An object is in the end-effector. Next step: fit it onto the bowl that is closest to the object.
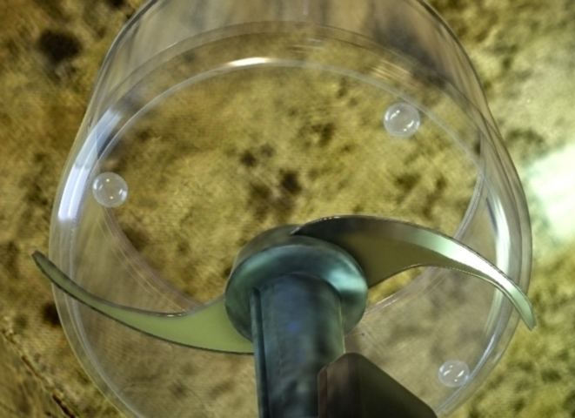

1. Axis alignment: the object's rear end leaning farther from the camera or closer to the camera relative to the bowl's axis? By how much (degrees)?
11° farther
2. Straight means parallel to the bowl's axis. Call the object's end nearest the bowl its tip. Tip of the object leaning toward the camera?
Yes
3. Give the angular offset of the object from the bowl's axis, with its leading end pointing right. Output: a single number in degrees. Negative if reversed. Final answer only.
-1
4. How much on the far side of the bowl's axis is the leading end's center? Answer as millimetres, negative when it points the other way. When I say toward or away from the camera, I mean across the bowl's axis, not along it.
-6.3
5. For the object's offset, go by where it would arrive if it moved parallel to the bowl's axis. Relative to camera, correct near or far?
Far
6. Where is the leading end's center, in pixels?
(295, 272)
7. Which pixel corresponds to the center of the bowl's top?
(294, 285)
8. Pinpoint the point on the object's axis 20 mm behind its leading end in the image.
(298, 335)
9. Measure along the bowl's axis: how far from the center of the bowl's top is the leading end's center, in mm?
6.5 mm
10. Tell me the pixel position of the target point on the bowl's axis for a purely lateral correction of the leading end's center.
(294, 299)
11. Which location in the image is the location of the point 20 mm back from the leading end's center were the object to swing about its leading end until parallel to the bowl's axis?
(295, 319)
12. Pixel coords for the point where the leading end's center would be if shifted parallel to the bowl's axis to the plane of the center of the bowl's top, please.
(295, 259)
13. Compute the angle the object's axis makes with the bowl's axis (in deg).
11
